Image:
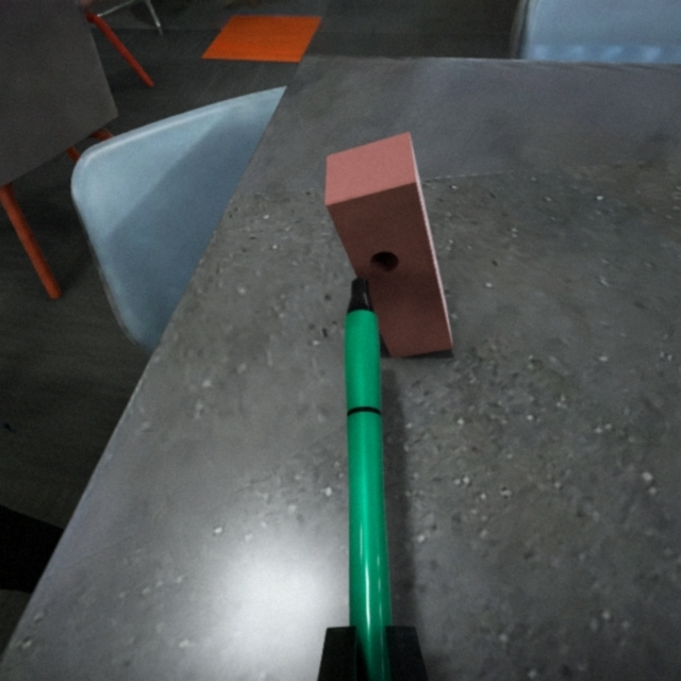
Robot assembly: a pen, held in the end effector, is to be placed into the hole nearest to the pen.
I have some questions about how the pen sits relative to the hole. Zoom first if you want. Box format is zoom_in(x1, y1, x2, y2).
zoom_in(280, 200, 450, 370)
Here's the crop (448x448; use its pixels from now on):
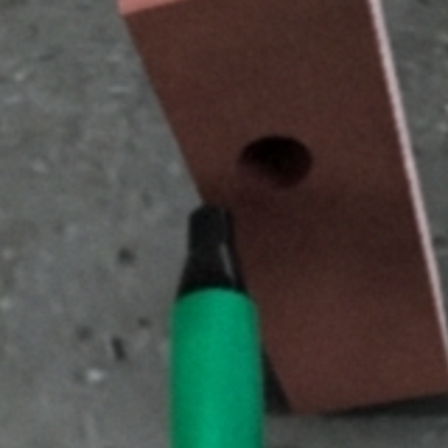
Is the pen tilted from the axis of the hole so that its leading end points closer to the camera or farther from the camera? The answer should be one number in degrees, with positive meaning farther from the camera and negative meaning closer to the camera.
-1
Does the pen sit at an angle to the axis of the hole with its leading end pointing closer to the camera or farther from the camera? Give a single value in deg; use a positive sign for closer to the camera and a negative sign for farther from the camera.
1
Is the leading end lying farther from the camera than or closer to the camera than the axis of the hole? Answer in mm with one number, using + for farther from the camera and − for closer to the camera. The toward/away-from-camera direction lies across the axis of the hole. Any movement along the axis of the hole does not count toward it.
4.3
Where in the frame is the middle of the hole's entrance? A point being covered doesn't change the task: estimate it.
[274, 163]
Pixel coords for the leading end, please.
[210, 216]
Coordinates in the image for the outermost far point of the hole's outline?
[274, 190]
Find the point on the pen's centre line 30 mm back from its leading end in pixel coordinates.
[215, 394]
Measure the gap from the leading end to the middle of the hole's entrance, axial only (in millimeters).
5.4 mm
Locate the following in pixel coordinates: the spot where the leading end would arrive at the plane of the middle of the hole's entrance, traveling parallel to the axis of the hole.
[209, 188]
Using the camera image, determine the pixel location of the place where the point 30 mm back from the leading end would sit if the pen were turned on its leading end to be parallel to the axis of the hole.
[213, 392]
